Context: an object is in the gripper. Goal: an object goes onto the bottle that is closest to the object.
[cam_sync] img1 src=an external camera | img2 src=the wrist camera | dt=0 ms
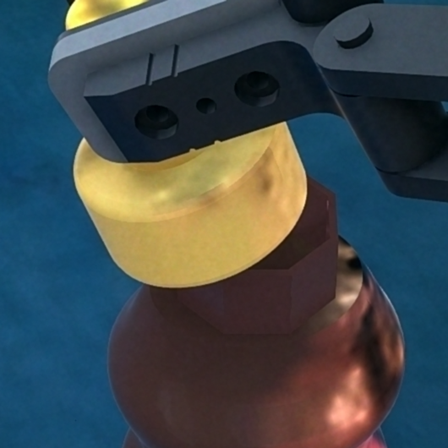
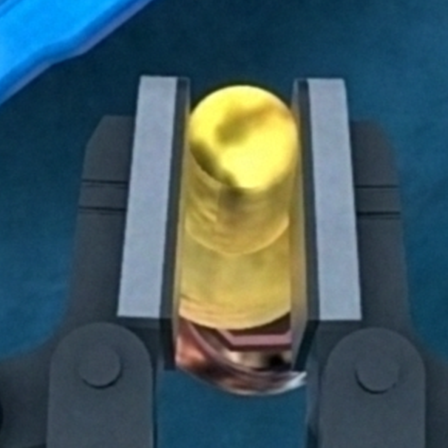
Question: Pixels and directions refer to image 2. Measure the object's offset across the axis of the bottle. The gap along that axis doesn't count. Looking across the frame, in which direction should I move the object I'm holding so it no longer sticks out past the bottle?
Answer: To the right.
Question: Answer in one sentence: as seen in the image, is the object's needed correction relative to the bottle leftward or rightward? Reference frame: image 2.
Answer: Its needed correction is rightward.
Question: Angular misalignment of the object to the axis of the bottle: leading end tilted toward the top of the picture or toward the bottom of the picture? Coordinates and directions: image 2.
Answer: Down
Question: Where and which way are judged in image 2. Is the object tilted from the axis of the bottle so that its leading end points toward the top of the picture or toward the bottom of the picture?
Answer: Down
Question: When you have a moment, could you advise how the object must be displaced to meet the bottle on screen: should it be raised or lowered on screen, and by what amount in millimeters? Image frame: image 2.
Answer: Lowered, 8 mm
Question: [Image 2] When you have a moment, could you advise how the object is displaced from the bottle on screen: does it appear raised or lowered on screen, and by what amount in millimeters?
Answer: Raised, 8 mm
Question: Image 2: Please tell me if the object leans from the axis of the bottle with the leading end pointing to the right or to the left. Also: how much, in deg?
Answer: Left, 2.0 degrees
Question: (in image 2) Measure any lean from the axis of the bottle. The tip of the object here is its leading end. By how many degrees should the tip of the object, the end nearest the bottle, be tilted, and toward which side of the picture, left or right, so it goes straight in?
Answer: 2.0° to the right
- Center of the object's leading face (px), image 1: (208, 215)
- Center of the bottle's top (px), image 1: (257, 217)
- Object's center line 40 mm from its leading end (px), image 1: (124, 30)
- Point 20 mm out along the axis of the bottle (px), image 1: (257, 130)
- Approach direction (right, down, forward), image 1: [0.01, 0.67, 0.74]
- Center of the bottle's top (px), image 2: (260, 278)
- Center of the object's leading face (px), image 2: (231, 234)
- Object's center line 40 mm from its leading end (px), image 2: (241, 149)
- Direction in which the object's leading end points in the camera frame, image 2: [0.03, 0.48, 0.88]
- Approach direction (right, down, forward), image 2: [0.07, 0.18, 0.98]
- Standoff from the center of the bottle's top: 6 mm
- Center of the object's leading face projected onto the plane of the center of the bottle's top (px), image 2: (231, 234)
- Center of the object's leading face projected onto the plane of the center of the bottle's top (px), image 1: (209, 239)
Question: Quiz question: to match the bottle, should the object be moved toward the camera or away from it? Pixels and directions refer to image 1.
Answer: Away from it
